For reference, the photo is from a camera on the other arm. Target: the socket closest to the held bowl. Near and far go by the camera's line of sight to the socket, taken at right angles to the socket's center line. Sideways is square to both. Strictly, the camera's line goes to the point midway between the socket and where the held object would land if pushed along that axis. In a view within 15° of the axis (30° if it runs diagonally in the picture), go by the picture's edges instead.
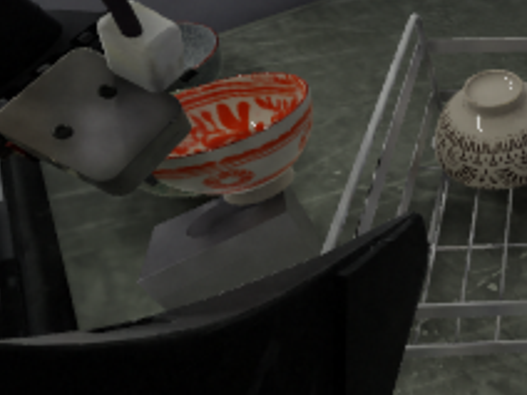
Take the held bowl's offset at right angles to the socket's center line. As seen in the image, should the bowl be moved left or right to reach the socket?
Left
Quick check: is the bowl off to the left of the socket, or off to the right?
It's off to the right.
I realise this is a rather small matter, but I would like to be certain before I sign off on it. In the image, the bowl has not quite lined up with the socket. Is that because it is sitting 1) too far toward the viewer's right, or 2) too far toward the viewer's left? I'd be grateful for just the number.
1
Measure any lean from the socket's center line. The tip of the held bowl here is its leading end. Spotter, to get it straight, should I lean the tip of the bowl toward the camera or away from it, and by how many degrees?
Toward the camera, 10°
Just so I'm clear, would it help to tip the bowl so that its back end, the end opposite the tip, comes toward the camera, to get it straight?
No
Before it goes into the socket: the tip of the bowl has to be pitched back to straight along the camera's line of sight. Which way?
Toward the lens
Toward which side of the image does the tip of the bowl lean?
Left
